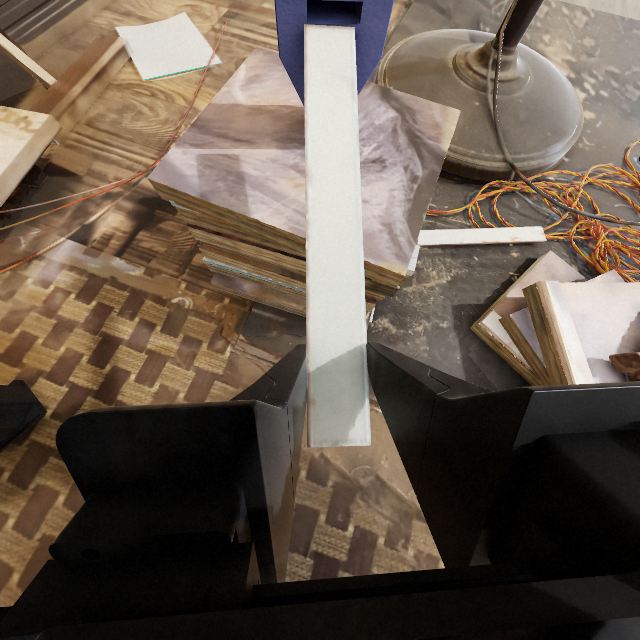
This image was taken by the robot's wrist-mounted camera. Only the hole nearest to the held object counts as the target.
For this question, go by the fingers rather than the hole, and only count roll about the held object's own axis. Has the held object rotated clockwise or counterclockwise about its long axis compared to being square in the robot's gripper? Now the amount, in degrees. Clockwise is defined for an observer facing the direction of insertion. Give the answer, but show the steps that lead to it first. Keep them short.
Across its leading end, its midline runs from (303, 31) to (353, 34)
Square in the fingers, that would run from (303, 31) to (353, 33)
So it's rolled about 0°
Answer: 0 degrees
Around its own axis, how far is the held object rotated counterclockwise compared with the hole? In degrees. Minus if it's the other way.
1
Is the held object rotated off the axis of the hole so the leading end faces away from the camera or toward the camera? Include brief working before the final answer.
If it were straight, the held object would be seen about 23° from end-on
It's seen about 33° from end-on
Its tail end leans 33 - 23 = 10° away from the camera, so its leading end points toward the camera
Answer: toward
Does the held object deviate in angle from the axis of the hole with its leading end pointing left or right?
right
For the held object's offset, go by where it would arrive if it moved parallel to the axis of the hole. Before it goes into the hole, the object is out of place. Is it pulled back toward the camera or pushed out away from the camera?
Pushed out
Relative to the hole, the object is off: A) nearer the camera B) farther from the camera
B
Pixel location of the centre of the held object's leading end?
(328, 32)
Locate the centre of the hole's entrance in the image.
(334, 12)
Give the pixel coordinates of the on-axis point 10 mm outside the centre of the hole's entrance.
(336, 23)
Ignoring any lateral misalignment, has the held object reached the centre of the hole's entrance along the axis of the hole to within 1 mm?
no
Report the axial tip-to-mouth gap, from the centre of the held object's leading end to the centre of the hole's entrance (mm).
7.2
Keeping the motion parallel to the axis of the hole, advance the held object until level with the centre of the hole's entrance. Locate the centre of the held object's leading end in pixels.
(327, 25)
